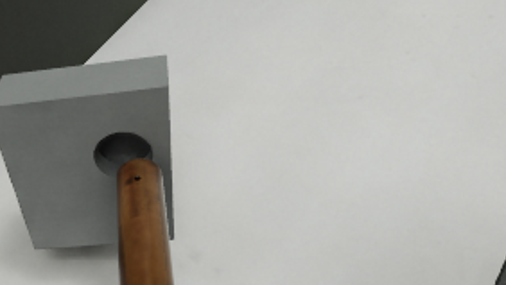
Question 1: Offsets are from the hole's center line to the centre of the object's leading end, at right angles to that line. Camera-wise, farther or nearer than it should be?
Farther
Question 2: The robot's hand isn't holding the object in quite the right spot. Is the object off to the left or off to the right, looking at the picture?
It's off to the right.
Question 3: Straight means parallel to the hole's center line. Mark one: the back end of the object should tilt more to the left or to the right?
left
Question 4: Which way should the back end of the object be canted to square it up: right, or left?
It should be canted left.
